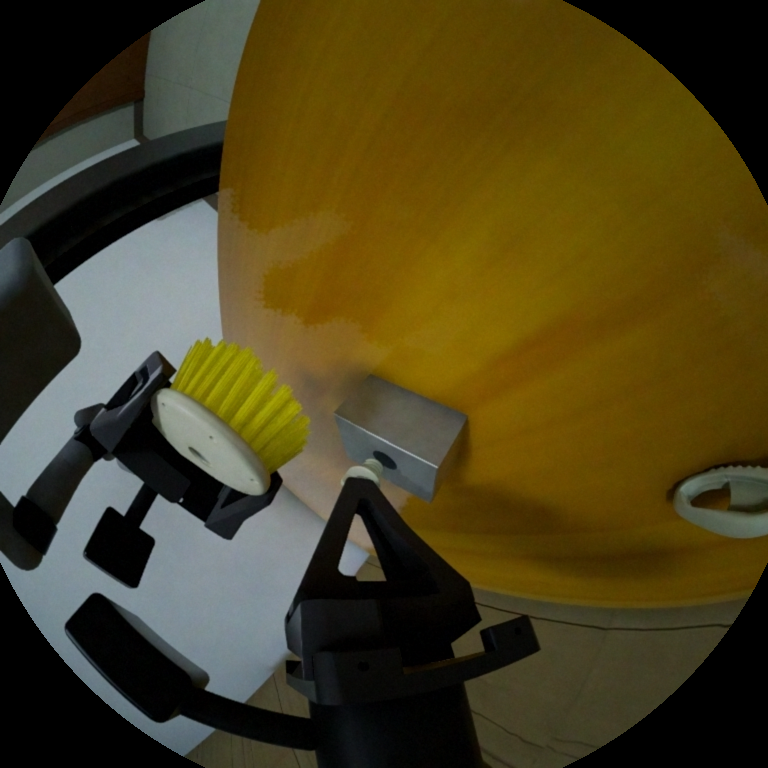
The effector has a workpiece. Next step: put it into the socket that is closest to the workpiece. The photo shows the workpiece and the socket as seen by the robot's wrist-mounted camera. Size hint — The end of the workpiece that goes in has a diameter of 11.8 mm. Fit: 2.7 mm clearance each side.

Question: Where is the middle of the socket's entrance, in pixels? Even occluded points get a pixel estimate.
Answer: (384, 460)
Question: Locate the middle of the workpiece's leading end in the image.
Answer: (374, 465)
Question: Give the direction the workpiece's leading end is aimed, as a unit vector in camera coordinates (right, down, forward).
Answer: [0.38, -0.35, 0.86]
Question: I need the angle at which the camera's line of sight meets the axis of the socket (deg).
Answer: 68.1°
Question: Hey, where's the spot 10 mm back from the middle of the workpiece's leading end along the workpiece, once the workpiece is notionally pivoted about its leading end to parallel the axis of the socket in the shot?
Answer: (364, 478)
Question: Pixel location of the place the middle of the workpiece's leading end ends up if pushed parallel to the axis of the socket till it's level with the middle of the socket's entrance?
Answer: (380, 457)
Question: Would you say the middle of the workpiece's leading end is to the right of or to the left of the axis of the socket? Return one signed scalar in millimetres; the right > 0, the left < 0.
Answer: -3.0
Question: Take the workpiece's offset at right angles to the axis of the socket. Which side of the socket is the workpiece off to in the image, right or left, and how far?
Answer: Left, 3.0 mm
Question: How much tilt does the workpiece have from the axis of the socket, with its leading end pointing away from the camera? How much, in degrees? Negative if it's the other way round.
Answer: 25.6
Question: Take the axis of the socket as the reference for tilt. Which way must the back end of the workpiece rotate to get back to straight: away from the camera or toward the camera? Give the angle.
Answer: Away from the camera, 25.6°
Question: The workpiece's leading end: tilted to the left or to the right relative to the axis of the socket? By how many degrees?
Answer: left, 1.7°
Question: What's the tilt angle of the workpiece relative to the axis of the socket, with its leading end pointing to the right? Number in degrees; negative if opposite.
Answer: -1.7
